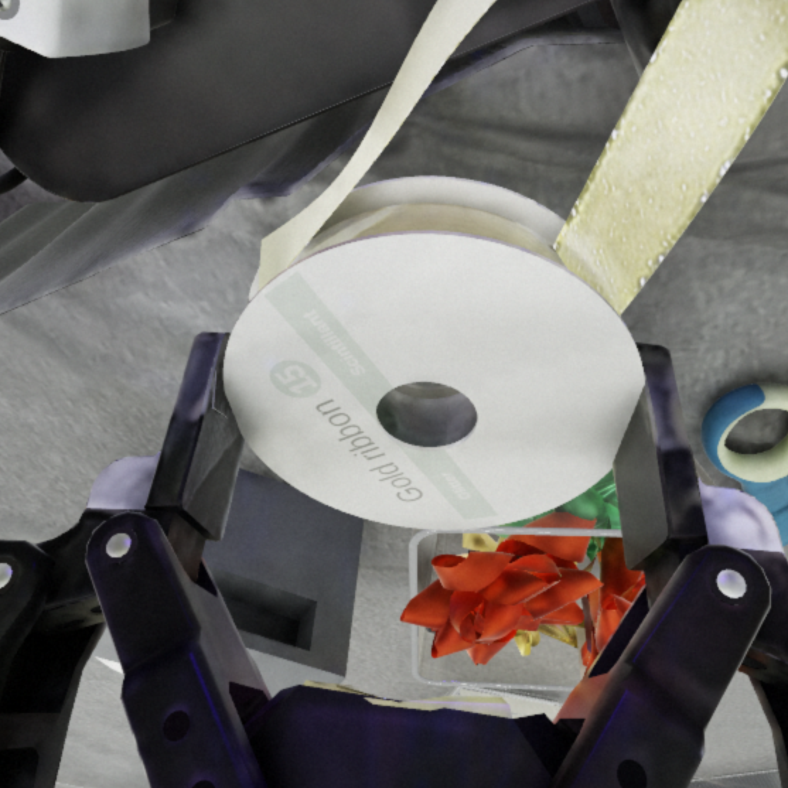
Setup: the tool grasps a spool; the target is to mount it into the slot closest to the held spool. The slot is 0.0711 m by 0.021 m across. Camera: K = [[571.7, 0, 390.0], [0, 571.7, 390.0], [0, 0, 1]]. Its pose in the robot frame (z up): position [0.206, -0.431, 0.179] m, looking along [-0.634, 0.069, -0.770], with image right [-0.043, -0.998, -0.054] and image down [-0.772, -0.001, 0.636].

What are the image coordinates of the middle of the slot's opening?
(230, 598)

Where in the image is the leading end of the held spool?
(374, 488)

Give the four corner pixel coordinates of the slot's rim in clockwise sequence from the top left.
(150, 546), (318, 601), (309, 651), (127, 595)

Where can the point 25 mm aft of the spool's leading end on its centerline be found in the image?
(403, 429)

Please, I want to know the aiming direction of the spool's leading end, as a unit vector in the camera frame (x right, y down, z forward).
[-0.29, 0.67, 0.69]

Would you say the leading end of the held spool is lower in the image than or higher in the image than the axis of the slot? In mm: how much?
17 mm lower

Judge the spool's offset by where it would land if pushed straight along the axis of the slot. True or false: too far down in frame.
True

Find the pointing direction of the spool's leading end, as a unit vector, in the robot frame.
[-0.94, 0.34, -0.09]

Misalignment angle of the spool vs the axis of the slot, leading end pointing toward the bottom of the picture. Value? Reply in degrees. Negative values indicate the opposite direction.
-4

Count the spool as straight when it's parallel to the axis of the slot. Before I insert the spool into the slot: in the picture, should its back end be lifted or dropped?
Lifted

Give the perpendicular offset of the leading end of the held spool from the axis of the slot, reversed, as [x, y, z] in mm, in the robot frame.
[5.4, 9.2, -16.8]

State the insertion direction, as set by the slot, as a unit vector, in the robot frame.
[-0.86, 0.51, 0.00]

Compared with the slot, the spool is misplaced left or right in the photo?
Right

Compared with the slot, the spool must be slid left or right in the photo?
Left

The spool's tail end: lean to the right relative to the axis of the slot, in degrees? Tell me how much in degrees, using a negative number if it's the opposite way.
-11

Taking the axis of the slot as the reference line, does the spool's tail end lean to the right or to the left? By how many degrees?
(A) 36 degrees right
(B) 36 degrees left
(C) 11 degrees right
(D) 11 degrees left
D
